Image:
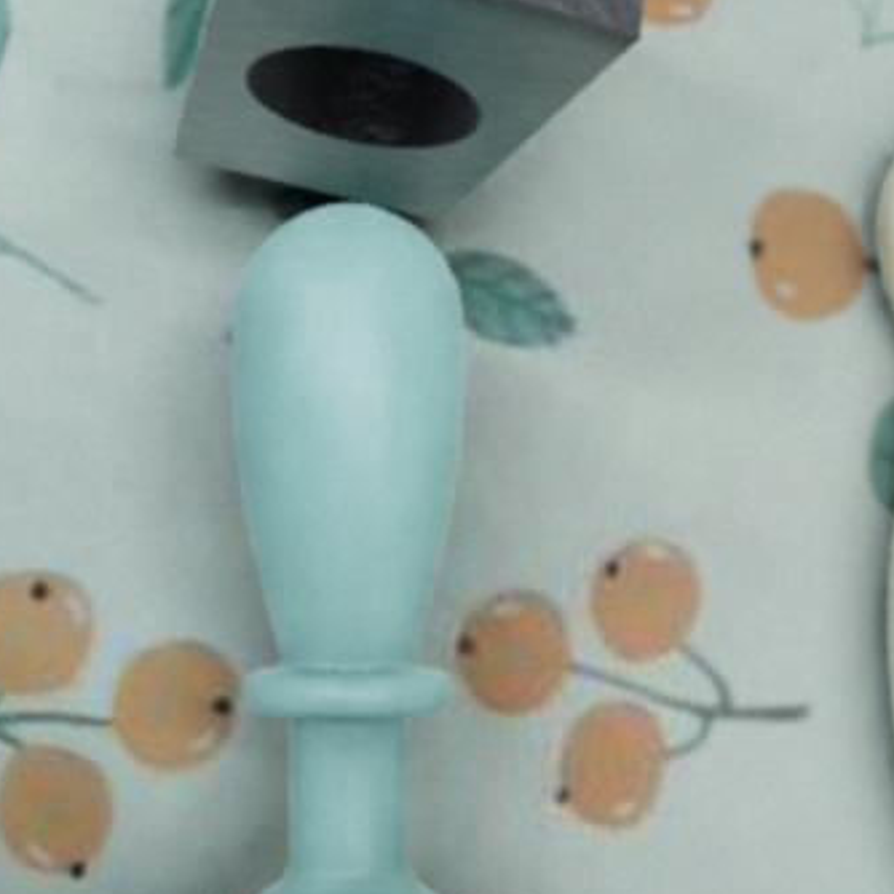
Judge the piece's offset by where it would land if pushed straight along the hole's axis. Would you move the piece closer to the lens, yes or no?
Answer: Yes

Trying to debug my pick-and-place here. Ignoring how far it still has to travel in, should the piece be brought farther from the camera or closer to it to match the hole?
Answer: Closer

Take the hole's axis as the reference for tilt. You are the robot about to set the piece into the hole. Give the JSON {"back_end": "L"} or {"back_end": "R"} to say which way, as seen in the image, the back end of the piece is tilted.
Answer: {"back_end": "R"}

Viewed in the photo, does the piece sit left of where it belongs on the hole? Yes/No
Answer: No

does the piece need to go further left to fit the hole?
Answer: yes

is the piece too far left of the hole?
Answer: no
